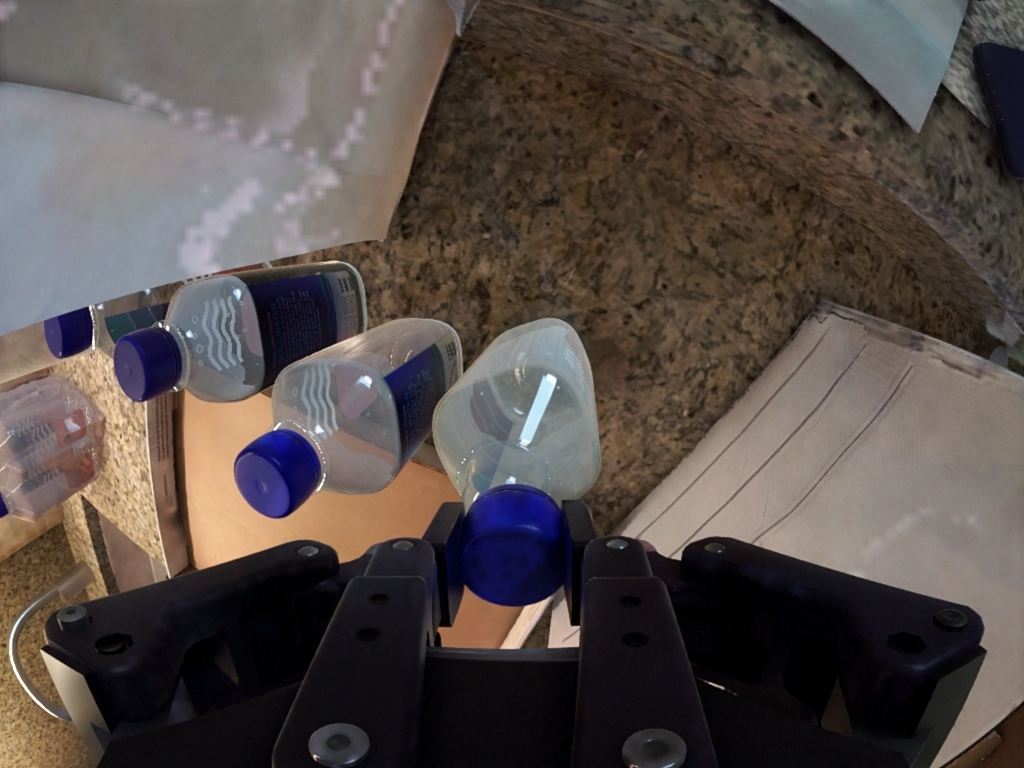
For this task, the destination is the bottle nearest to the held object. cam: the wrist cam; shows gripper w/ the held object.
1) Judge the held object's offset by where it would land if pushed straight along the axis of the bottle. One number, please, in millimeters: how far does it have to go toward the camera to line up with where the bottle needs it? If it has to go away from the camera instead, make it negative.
-2.4 mm
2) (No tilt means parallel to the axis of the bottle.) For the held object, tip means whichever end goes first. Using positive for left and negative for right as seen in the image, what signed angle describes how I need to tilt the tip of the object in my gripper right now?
-7°
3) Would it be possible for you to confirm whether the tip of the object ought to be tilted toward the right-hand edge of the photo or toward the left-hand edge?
It ought to be tilted toward the right-hand edge.
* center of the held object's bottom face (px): (514, 523)
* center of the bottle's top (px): (493, 514)
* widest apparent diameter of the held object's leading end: 97 px
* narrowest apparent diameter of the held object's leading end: 78 px
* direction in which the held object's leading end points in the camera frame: [0.02, -0.30, 0.95]
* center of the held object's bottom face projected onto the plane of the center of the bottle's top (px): (516, 514)
